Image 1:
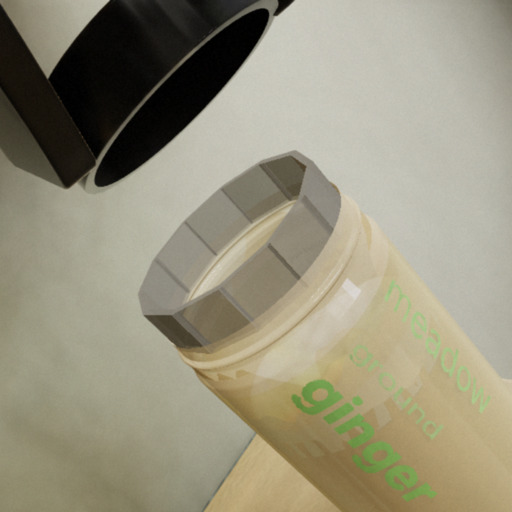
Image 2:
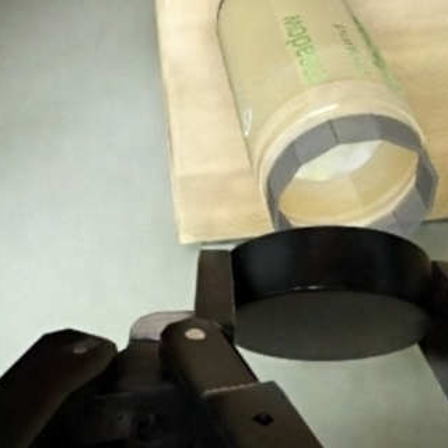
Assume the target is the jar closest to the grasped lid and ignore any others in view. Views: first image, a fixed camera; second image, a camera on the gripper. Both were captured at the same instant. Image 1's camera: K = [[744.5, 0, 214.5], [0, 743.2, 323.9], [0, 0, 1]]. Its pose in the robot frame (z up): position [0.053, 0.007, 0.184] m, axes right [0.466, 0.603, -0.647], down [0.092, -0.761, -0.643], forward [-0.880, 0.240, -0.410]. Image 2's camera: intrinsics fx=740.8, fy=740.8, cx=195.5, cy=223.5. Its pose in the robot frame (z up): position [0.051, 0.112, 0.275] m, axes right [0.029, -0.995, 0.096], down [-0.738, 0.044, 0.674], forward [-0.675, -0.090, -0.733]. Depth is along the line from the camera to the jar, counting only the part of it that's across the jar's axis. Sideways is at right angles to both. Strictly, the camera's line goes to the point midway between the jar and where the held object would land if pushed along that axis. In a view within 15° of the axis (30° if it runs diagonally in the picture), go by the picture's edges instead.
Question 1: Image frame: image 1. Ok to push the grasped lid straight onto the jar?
No. Tilt the grasped lid's back end 21 deg towards the camera, pivoting on its leading end. Move the grasped lid 10.7 mm left and 7.5 mm towards the camera. Then guide it straight on.
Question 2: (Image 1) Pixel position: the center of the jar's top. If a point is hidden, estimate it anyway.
(220, 231)
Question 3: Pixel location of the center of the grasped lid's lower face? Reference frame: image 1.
(182, 102)
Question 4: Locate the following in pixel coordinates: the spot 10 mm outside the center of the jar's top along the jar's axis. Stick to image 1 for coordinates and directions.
(185, 193)
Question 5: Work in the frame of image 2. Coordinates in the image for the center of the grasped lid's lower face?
(322, 272)
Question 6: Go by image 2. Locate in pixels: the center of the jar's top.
(355, 203)
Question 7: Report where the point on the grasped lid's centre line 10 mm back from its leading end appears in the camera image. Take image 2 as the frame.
(324, 313)
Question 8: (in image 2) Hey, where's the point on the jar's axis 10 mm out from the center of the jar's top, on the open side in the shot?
(365, 230)
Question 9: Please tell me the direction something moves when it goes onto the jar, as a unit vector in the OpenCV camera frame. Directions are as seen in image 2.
[-0.10, -0.67, 0.73]
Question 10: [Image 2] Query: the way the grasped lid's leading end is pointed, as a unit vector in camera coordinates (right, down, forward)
[0.04, -0.89, 0.46]
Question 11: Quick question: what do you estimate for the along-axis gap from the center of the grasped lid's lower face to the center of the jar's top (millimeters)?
20.8 mm
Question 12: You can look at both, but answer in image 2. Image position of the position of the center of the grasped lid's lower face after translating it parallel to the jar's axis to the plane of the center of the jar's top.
(304, 213)
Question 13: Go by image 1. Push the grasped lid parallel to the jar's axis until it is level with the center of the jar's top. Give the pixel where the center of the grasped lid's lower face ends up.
(252, 184)
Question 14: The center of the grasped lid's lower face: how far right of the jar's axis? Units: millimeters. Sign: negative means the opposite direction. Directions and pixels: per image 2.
-12.8
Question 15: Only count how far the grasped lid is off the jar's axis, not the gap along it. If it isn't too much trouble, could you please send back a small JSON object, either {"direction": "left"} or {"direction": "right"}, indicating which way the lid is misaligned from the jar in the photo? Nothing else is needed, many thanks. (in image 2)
{"direction": "left"}
